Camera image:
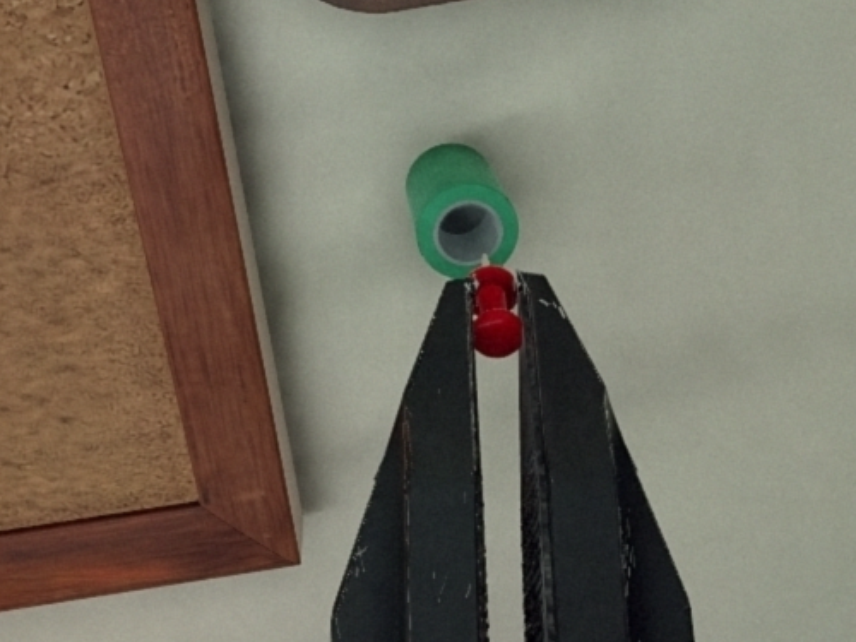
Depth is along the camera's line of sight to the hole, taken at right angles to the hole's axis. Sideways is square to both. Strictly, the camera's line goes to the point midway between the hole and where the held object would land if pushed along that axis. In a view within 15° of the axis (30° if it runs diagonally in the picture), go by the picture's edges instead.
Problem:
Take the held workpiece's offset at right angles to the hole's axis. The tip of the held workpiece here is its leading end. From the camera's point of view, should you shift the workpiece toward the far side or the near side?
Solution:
The far side
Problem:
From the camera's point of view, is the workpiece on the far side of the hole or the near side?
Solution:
The near side
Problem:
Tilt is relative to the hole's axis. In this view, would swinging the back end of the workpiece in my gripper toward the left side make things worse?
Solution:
Yes
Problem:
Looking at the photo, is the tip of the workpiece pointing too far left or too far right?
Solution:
It's pointing too far right.
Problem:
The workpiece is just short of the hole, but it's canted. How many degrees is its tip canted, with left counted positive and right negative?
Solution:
-6°
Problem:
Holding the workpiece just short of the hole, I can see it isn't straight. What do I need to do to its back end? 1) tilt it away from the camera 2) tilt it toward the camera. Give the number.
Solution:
2
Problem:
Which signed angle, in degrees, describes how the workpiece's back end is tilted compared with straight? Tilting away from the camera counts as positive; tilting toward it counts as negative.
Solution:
+3°
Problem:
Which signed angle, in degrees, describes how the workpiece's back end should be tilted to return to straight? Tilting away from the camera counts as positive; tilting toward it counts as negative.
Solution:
-3°
